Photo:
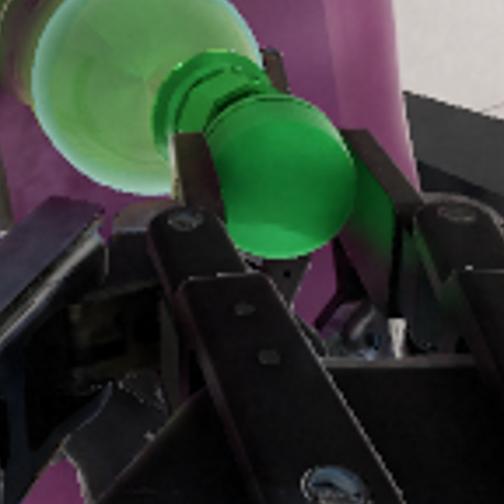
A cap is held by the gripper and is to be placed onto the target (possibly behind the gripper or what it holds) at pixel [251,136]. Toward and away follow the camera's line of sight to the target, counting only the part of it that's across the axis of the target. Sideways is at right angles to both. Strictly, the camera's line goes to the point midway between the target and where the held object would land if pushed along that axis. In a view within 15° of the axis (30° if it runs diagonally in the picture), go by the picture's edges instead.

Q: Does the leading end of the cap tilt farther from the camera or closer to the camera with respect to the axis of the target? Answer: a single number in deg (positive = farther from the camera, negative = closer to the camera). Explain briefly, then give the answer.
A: Leading end at x=268, y=159
10 mm back along its center line: x=277, y=181
If it were straight, that would be at x=293, y=174
The difference has a component of 9.2 px closer to the camera
At about 4.32 px/mm, that's 9.2 / 4.32 = 2.1 mm
Its back end leans asin(2.1 / 10) = 12° that way, so its leading end points farther from the camera
Final answer: 12
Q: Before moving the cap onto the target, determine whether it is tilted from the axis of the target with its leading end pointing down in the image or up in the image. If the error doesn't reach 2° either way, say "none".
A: Up
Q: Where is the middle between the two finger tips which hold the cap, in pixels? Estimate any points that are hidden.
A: x=266, y=172
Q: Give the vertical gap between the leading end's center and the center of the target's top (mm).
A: 7.2 mm
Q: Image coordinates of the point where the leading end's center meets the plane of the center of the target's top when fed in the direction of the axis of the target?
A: x=252, y=150
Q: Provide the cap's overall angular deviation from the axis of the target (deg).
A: 21°
